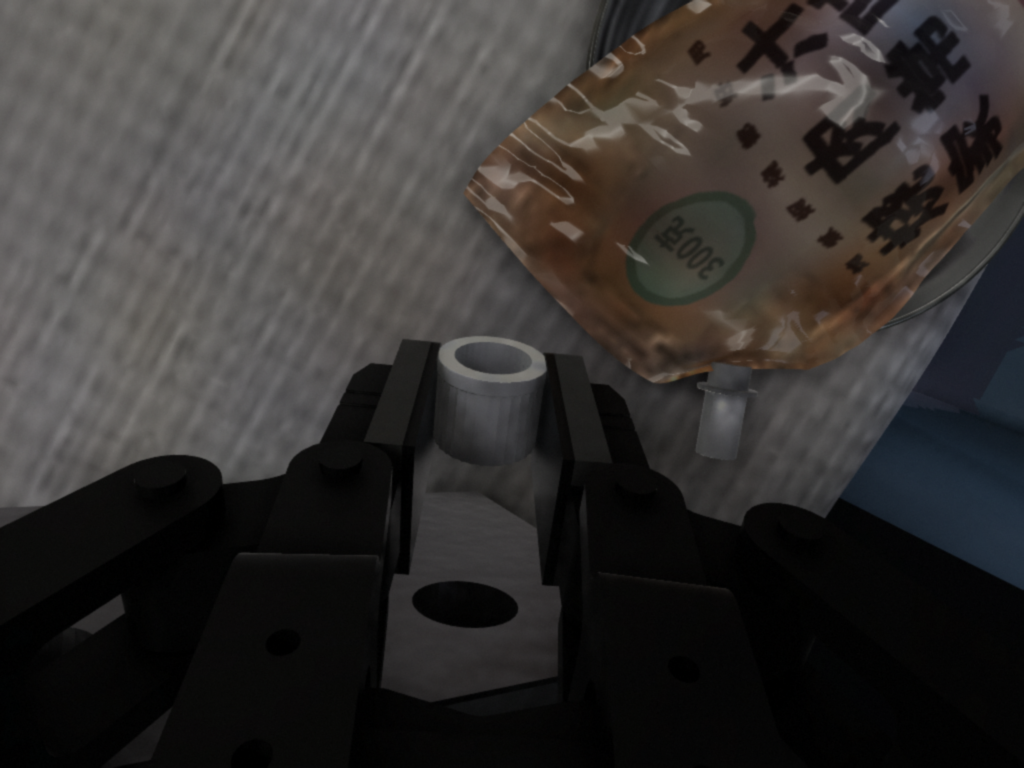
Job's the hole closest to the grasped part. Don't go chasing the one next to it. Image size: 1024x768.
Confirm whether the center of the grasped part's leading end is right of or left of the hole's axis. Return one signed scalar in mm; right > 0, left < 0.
0.1
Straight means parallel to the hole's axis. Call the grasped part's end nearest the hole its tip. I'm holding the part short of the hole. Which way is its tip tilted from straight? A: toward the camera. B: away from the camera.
B
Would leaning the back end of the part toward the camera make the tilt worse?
Yes
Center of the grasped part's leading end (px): (484, 439)
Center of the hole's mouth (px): (465, 602)
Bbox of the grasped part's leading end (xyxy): [433, 414, 535, 468]
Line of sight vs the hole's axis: 66°
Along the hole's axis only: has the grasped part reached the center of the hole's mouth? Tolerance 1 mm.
No
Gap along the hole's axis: 31.2 mm
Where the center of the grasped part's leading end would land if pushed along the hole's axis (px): (465, 602)
